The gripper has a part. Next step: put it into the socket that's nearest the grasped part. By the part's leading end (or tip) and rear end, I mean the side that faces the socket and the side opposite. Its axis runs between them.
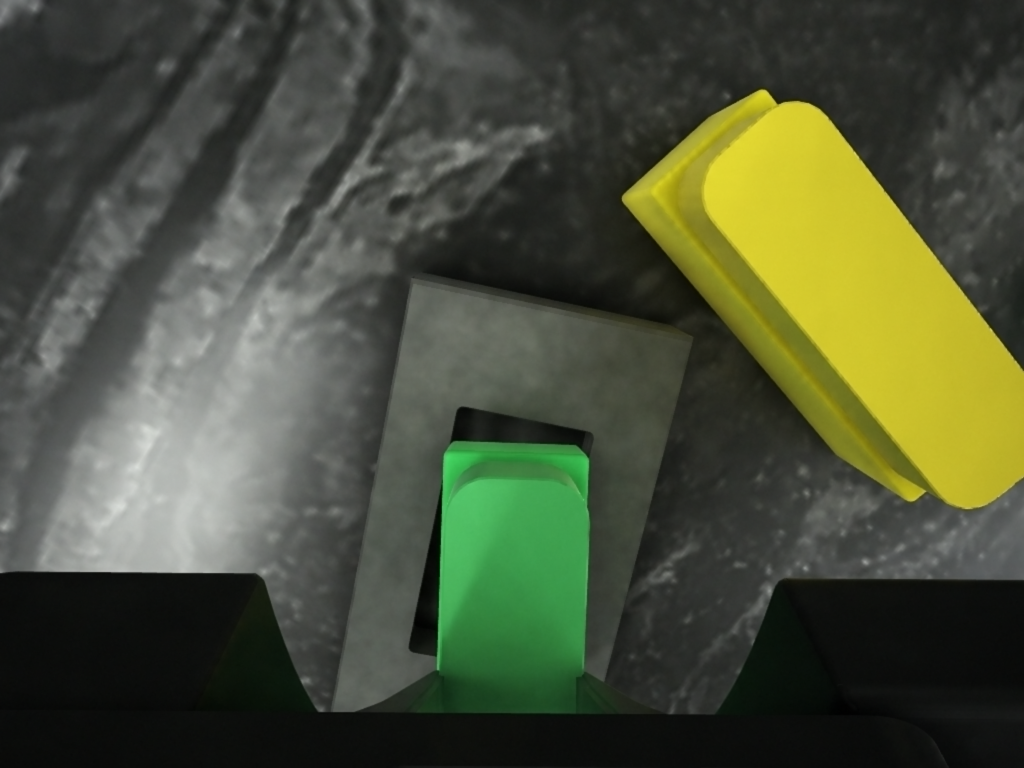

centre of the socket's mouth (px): (498, 545)
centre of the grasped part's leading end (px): (510, 572)
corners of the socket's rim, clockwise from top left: (457, 405), (595, 432), (537, 674), (407, 651)
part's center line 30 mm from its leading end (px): (512, 616)
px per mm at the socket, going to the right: 4.0
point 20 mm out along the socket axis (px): (499, 581)
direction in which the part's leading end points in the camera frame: [-0.02, -0.05, 1.00]
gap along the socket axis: 6.1 mm
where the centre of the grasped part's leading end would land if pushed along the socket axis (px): (509, 561)
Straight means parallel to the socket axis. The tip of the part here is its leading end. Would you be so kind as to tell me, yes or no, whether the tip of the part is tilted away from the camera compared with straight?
Yes
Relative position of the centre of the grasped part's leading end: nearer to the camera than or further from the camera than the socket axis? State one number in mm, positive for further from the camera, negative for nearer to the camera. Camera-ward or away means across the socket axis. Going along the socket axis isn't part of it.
4.6
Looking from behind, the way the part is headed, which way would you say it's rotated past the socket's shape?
Counterclockwise.
